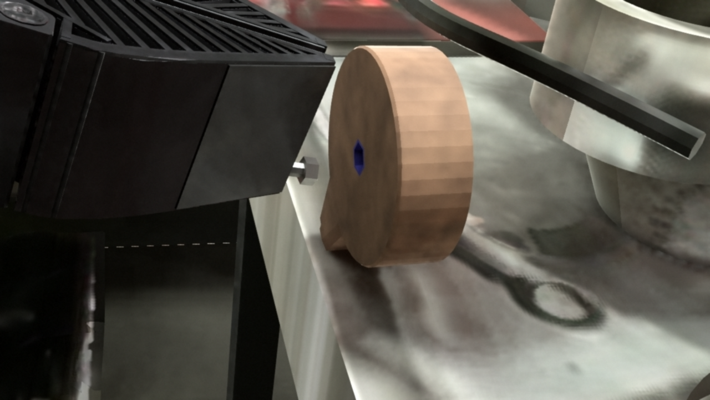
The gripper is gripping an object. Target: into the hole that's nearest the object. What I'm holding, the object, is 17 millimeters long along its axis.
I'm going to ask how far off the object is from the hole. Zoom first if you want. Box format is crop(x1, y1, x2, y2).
crop(270, 90, 430, 250)
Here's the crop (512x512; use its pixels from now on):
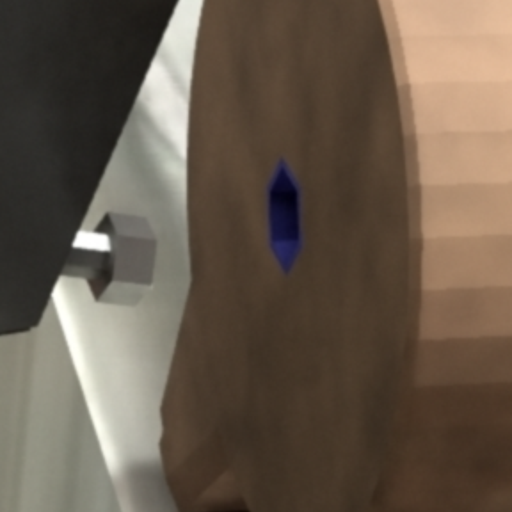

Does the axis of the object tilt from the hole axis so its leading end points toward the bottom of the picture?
yes

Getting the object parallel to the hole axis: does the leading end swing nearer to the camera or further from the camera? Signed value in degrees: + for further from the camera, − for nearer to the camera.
-6

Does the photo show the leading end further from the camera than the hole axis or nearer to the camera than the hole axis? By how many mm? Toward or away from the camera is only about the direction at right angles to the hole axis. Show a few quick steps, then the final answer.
Leading end at (140, 262), hole at (284, 216)
Gap along the axis ≈ 11.7 mm
Pushed straight in, it lands at (333, 253)
Its miss has a component of 47.9 px nearer to the camera
Scale that way ≈ 5.39 px/mm
Offset = 47.9 / 5.39 = 8.9 mm
=> 8.9 mm nearer
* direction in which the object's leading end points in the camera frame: [0.91, 0.11, 0.40]
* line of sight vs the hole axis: 72 degrees
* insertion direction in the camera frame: [0.95, -0.05, 0.31]
